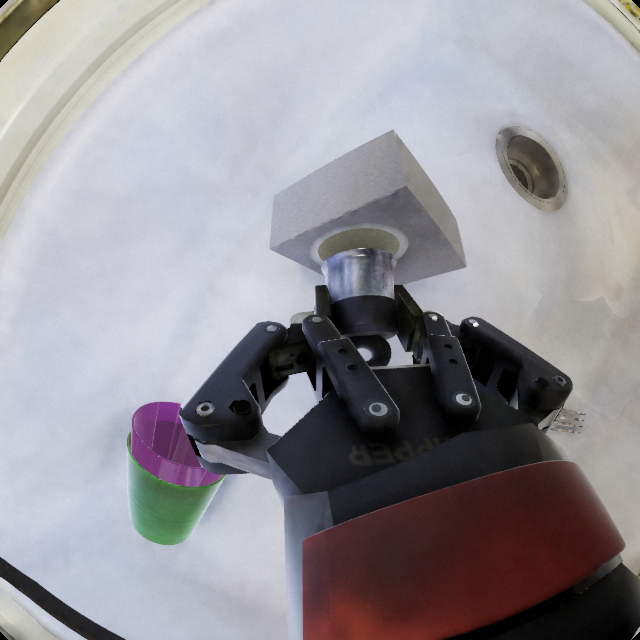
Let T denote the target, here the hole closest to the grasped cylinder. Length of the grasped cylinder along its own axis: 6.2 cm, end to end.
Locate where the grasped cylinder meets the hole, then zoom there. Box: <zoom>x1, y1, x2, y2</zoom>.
<zoom>250, 210, 440, 400</zoom>
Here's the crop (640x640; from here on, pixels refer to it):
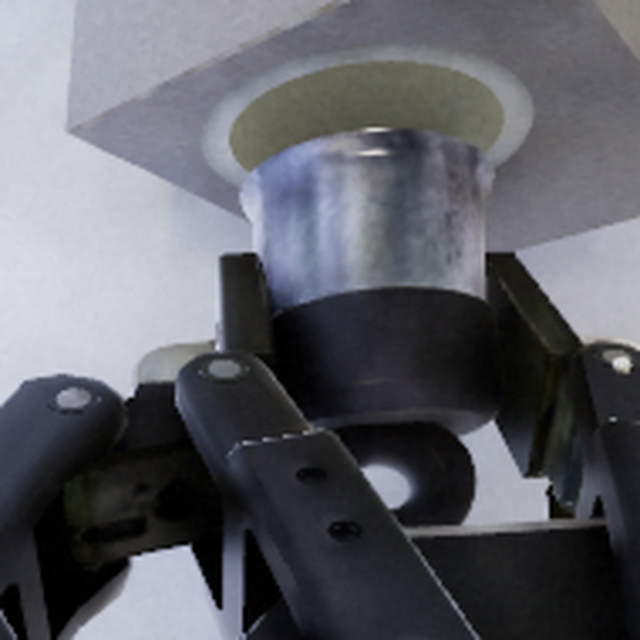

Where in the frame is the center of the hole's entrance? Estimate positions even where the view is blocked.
(366, 135)

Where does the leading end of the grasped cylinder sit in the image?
(367, 189)

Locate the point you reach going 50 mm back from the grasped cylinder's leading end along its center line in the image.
(383, 485)

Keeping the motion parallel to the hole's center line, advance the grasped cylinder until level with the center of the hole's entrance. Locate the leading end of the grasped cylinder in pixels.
(366, 173)

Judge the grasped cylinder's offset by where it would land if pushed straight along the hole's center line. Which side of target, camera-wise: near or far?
Far.

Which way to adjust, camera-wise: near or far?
Near.

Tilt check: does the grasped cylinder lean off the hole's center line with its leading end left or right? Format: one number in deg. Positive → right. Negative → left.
0

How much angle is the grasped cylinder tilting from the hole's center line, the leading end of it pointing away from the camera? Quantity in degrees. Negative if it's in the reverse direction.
0

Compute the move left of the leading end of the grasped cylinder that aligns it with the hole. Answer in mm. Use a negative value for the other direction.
-0.5

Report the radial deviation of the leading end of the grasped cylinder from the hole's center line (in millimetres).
12.9 mm
